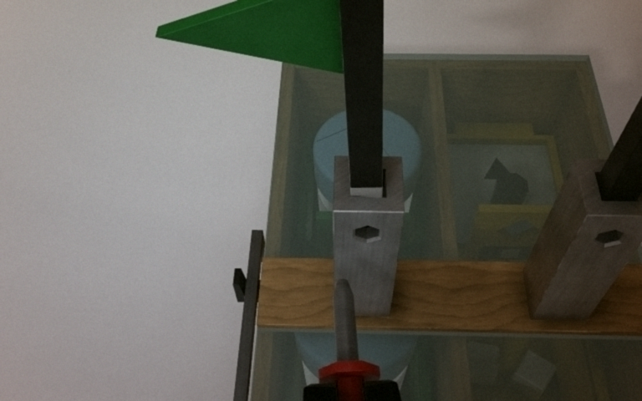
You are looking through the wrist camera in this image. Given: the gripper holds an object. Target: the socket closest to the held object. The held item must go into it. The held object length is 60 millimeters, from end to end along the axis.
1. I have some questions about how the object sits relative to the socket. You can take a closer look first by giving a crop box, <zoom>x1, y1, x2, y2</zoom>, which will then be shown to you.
<zoom>240, 180, 460, 400</zoom>
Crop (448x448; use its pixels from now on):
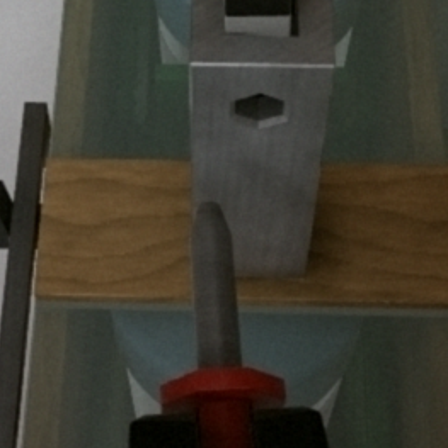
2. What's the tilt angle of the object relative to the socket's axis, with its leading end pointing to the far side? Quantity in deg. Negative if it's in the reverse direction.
-1
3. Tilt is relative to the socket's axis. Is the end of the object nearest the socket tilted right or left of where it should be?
left
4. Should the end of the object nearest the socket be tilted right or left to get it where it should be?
right
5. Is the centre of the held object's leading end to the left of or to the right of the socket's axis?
Left
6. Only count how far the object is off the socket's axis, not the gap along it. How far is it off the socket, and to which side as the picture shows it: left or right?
7 mm to the left
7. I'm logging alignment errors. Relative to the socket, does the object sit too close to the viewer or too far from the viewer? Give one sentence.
It sits too far from the viewer.
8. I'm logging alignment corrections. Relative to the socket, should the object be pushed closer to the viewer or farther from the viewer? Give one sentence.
It should be pushed closer to the viewer.
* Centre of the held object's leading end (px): [208, 205]
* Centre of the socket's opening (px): [259, 111]
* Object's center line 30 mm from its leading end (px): [223, 411]
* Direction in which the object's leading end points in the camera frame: [-0.05, -0.83, 0.56]
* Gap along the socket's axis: 13 mm
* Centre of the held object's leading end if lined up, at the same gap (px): [259, 190]
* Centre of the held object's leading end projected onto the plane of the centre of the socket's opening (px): [209, 127]
